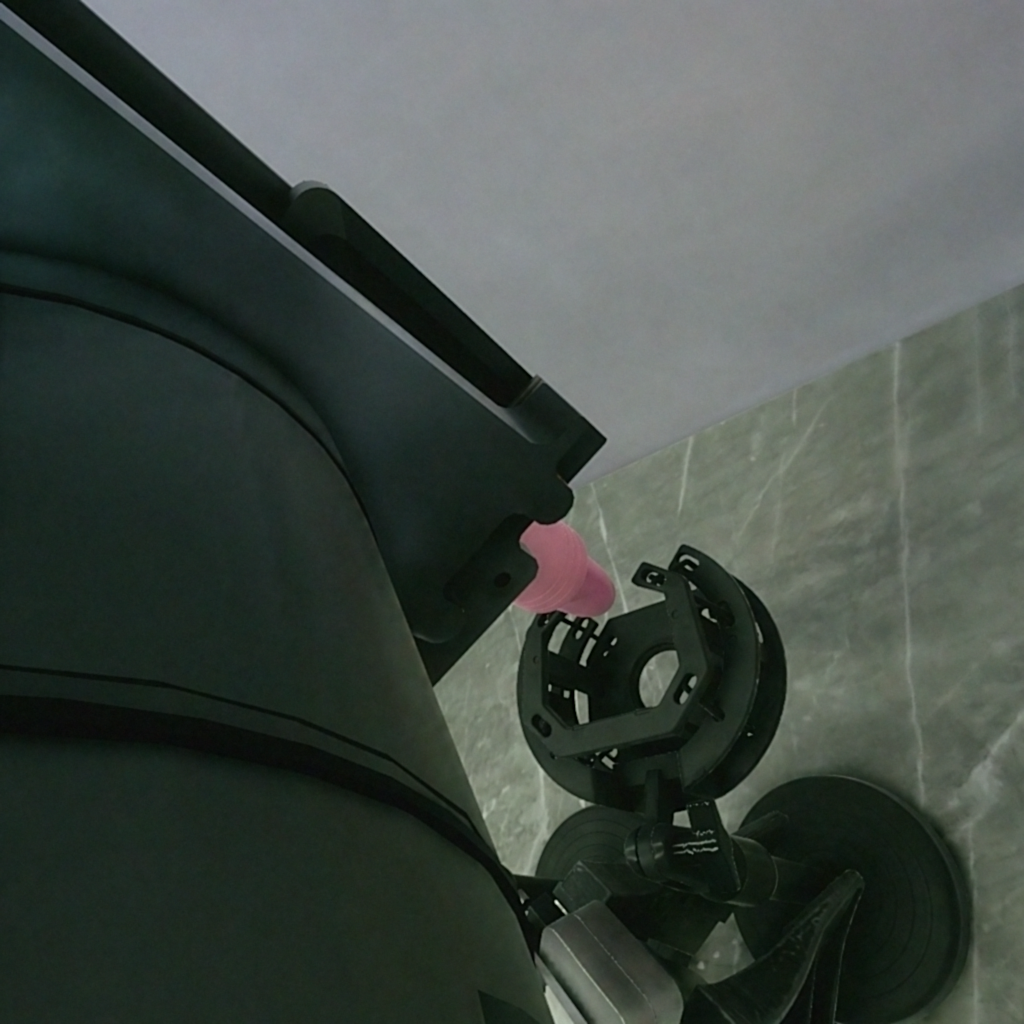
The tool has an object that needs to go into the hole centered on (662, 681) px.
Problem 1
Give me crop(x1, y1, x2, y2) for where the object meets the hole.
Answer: crop(460, 470, 770, 780)
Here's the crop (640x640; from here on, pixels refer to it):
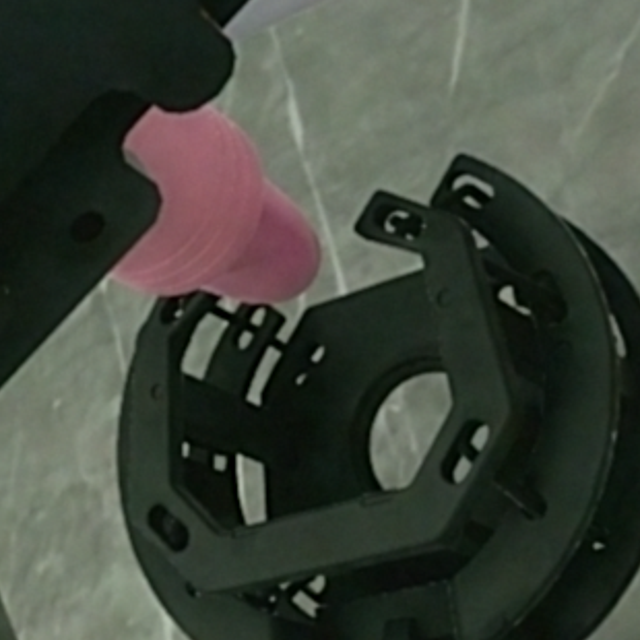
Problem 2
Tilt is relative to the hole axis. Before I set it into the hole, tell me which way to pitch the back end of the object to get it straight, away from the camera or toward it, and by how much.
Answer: Away from the camera by 7°
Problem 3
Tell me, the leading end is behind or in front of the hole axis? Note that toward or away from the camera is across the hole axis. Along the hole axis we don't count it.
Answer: behind
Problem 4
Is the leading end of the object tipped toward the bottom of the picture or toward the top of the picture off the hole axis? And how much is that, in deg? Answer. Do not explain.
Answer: up, 1 degree
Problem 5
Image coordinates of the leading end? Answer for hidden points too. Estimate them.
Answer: (283, 261)
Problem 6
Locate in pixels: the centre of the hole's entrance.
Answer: (417, 436)
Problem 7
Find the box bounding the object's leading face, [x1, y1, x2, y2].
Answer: [243, 218, 325, 305]
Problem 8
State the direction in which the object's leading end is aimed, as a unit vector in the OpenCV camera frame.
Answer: [0.57, 0.36, 0.74]
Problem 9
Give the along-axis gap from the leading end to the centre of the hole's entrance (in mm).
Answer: 49 mm
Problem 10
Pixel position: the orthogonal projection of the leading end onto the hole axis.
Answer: (281, 363)
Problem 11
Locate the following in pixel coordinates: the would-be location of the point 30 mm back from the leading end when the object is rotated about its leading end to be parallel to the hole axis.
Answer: (186, 202)
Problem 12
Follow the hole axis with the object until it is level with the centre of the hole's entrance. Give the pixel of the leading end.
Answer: (415, 342)
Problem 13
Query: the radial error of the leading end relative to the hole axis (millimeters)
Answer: 20 mm
